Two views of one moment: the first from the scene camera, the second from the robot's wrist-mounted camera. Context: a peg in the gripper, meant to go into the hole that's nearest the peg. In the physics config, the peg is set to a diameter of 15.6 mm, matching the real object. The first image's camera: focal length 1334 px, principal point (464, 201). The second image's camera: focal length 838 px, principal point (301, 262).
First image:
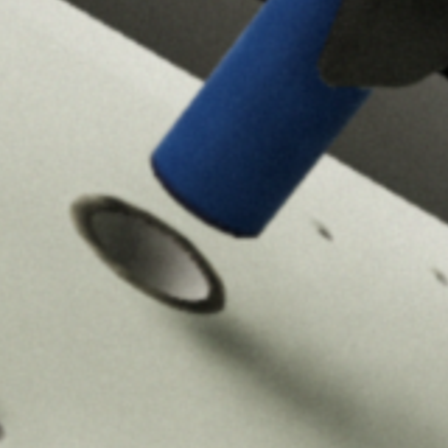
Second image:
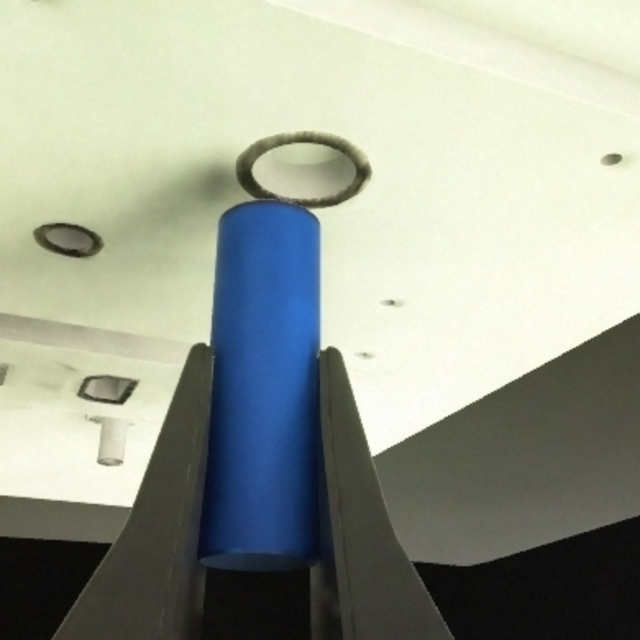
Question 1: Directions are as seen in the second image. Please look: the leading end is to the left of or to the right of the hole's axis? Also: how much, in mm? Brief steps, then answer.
Leading end at (269, 224), hole at (303, 174)
Gap along the axis ≈ 12.3 mm
Pushed straight in, it lands at (271, 158)
Its miss has a component of 32.6 px to the left
Scale that way ≈ 6.17 px/mm
Offset = 32.6 / 6.17 = 5.3 mm
Answer: left, 5.3 mm
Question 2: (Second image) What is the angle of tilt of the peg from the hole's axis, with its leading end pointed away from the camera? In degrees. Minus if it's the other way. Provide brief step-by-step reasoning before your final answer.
If it were straight, the peg would be seen about 59° from end-on
It's seen about 59° from end-on
Its rear end leans 59 - 59 = 0°
Answer: 0
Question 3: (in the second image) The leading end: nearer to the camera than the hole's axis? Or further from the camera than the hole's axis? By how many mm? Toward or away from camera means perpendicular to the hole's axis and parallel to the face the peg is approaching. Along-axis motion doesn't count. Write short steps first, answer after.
The second image: leading end at (269, 224), hole at (303, 174)
The first image: leading end at (204, 196), hole at (152, 252)
Let g be the gap along the axis, d the offset away from the second image's camera, and s the offset to the right in the second image
s ≈ -5.3 mm
In the second image it looks 7.7 mm out along the axis: 0.83 g + 0.56 d + 0.01 s = 7.7
In the first image it looks 0.8 mm across the axis (right is positive): 0.7 d - 0.71 s = 0.8
Solving: g = 12.2 mm, d = -4.2 mm
Answer: nearer, 4.2 mm
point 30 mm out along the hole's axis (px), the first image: (296, 64)
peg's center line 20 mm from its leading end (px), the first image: (306, 64)
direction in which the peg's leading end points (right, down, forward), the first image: [-0.62, 0.75, 0.22]
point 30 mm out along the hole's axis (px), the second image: (302, 343)
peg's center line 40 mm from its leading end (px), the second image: (260, 488)
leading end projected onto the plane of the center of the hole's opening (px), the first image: (144, 274)
